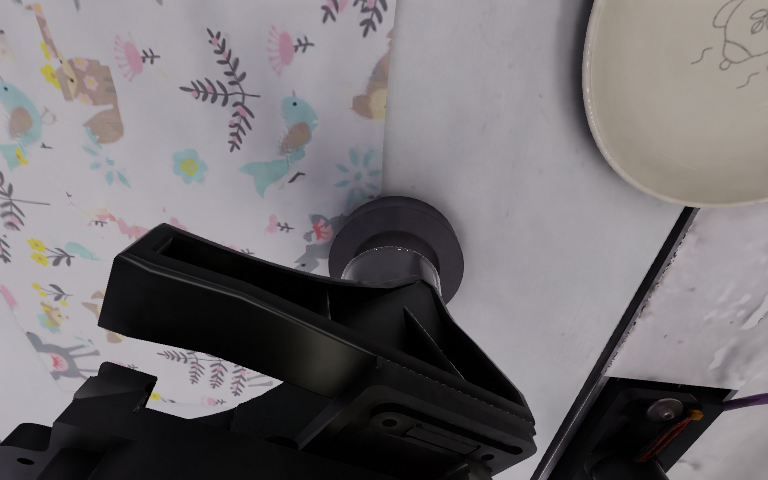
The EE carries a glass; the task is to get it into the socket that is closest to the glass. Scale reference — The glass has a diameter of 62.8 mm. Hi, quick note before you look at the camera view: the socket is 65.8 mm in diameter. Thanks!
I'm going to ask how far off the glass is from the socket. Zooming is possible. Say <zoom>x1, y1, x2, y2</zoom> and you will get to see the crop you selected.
<zoom>290, 170, 470, 350</zoom>
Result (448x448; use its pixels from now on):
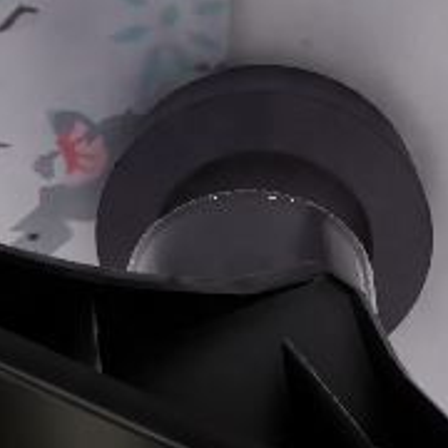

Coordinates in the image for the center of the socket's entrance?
(261, 250)

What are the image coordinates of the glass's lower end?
(249, 289)

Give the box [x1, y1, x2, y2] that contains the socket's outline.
[152, 150, 372, 339]

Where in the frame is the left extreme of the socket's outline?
(152, 244)

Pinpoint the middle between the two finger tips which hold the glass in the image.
(214, 352)

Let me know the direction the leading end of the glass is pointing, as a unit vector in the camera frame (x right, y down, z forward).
[0.02, -0.54, 0.84]

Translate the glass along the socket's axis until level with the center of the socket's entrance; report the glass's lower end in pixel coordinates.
(253, 228)

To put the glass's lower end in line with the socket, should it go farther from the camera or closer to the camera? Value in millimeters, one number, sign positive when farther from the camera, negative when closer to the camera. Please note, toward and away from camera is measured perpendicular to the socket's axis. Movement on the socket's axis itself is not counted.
+8

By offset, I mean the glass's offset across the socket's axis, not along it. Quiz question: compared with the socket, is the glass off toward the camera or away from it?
Toward it

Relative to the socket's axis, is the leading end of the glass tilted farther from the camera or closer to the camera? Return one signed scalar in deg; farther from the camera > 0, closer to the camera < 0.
-7
